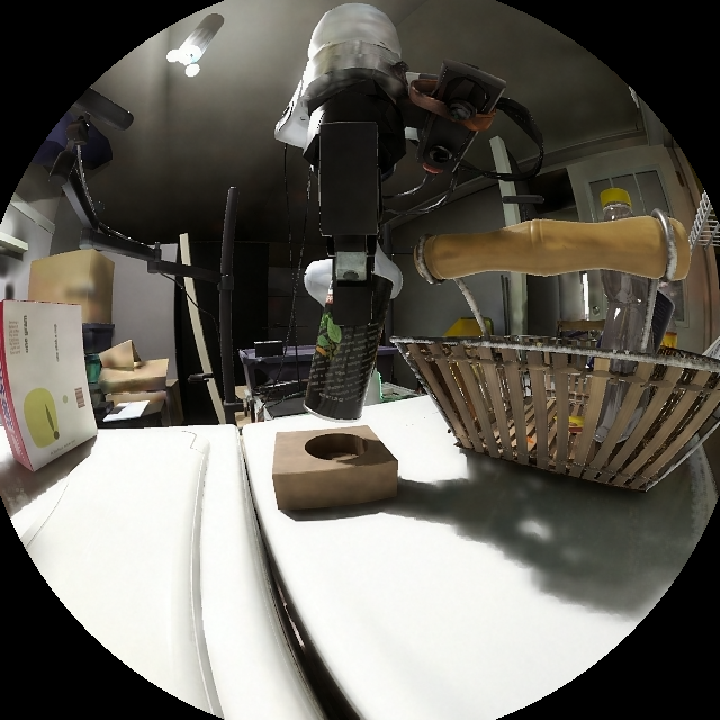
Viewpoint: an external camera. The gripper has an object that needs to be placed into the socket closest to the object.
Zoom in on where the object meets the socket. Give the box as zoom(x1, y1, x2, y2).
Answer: zoom(220, 310, 410, 500)
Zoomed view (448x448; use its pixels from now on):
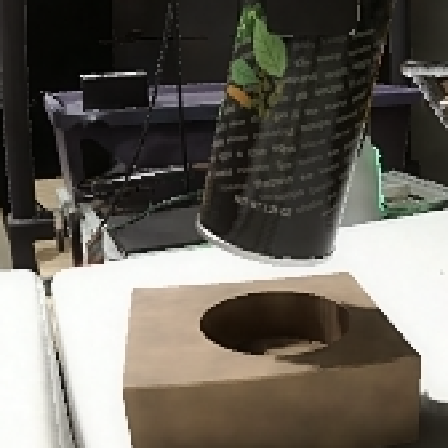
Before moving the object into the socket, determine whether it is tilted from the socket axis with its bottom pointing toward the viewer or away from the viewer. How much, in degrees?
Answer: 2° away
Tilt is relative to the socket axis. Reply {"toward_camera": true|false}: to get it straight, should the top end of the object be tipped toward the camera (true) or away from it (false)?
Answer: {"toward_camera": false}
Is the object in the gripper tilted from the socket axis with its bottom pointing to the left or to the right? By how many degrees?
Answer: 14° left
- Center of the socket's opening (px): [275, 319]
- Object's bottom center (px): [264, 238]
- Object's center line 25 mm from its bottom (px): [283, 155]
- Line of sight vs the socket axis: 65°
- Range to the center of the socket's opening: 18.7 cm
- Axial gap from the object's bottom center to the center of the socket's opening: 25 mm
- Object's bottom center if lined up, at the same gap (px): [272, 241]
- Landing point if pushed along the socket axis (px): [268, 316]
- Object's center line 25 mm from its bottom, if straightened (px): [262, 152]
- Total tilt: 14°
